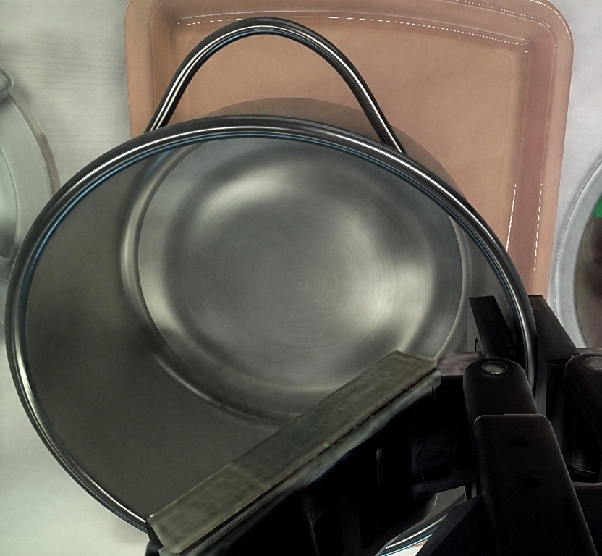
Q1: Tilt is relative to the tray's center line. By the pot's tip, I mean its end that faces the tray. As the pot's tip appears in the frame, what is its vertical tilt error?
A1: Tip tilted up
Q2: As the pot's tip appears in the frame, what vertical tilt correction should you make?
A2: Tip tilted down
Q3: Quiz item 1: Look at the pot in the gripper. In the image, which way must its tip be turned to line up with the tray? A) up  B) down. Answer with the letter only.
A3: B
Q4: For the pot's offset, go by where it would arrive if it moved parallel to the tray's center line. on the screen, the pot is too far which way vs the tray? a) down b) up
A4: b
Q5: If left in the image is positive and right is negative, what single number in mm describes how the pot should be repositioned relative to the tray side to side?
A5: -25.6 mm
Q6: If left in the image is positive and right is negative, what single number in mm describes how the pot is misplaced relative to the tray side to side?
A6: +25.6 mm
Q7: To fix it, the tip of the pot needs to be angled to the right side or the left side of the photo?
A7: It needs to be angled to the left side.
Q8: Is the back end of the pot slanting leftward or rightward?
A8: It slants leftward.
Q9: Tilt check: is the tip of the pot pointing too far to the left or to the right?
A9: right
